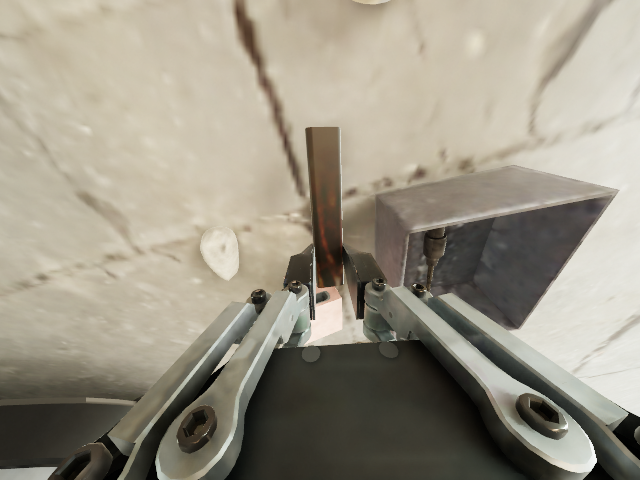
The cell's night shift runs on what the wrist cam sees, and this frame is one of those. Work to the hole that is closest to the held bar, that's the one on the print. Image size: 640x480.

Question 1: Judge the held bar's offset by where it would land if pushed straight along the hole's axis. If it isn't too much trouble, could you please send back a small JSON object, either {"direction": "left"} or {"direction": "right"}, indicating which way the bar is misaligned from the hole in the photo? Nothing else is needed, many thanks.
{"direction": "right"}

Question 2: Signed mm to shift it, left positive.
12 mm

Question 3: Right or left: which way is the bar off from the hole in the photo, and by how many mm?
Right, 12 mm

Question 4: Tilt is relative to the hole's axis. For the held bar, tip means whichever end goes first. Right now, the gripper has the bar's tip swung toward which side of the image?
Left

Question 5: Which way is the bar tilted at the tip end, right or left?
Left

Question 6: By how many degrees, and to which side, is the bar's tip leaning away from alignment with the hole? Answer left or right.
2 degrees, left

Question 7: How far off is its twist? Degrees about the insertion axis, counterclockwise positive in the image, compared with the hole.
-10

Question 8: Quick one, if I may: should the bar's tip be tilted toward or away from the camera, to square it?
Away

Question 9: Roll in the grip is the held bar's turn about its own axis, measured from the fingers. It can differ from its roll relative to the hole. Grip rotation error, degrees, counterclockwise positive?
+8°

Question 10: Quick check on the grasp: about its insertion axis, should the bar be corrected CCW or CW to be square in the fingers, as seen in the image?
CW

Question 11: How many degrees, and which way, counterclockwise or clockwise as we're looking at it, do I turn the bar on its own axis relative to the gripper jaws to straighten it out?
8 degrees clockwise

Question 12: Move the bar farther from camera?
Yes
